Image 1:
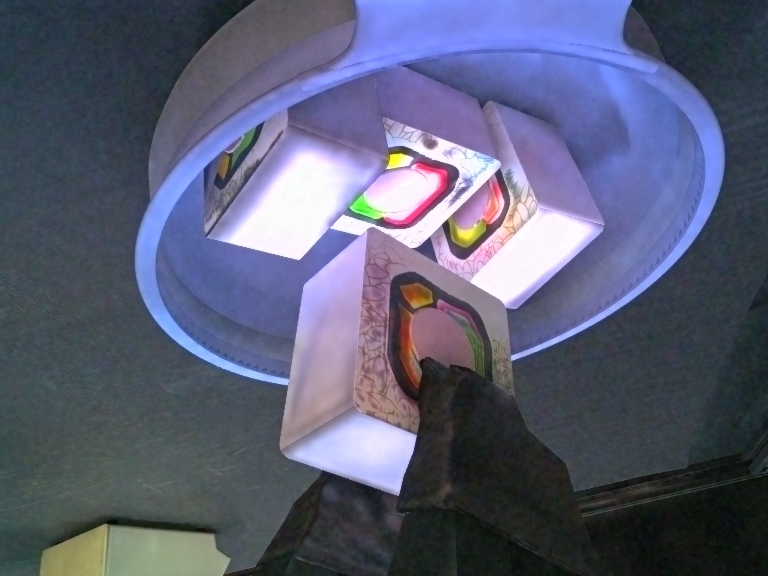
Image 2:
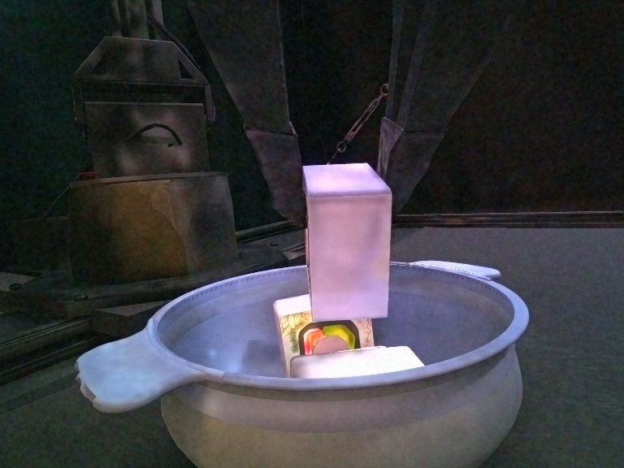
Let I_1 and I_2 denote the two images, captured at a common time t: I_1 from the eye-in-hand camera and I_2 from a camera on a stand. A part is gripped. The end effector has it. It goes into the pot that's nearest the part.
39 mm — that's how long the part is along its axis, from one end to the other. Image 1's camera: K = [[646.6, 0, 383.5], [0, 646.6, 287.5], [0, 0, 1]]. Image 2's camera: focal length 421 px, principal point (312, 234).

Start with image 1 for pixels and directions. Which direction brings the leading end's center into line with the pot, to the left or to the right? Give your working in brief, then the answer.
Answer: Leading end at (406, 291), pot at (432, 272)
Gap along the axis ≈ 4.4 mm
Pushed straight in, it lands at (402, 273)
Its miss has a component of 29.1 px to the left
Scale that way ≈ 4.66 px/mm
Offset = 29.1 / 4.66 = 6.2 mm
=> Right

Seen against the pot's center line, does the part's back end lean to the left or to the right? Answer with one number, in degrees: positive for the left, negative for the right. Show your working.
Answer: Leading end at (406, 291)
30 mm back along its center line: (403, 420)
If it were straight, that would be at (435, 426)
The difference has a component of 29.3 px to the left
At about 5.44 px/mm, that's 29.3 / 5.44 = 5.4 mm
Its back end leans asin(5.4 / 30) = 10° that way, so its leading end points to the right
=> 10

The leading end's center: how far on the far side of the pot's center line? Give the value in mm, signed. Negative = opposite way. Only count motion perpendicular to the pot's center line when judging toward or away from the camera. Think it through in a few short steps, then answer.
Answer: Image 1: leading end at (406, 291), pot at (432, 272)
Image 2: leading end at (342, 291), pot at (331, 300)
Let g be the gap along the axis, d the offset away from image 1's camera, and s the offset to the right in image 1
s ≈ -6.3 mm
In image 1 it looks 2.5 mm out along the axis: 0.85 g + 0.53 d + 0.01 s = 2.5
In image 2 it looks 3.6 mm across the axis (right is positive): 0.61 d - 0.79 s = 3.6
Solving: g = 4.4 mm, d = -2.3 mm
=> -2.3

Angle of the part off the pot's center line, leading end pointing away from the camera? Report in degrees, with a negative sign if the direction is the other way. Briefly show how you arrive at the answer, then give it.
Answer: If it were straight, the part would be seen about 59° from end-on
It's seen about 51° from end-on
Its back end leans 59 - 51 = 8° nearer to the camera, so its leading end points further from the camera
=> 8

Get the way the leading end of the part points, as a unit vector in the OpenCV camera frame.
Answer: [0.04, -0.78, 0.63]

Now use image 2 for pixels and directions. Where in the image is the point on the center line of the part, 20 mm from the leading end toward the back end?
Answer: (341, 235)

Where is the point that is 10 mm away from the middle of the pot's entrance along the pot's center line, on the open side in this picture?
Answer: (329, 271)

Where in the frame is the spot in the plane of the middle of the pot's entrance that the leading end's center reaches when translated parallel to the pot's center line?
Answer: (343, 304)

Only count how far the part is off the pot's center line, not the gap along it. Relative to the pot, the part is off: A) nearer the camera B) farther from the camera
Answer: A

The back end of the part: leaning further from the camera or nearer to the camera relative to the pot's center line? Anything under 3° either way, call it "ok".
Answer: Nearer

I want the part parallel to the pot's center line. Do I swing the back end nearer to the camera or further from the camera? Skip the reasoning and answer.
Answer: Further
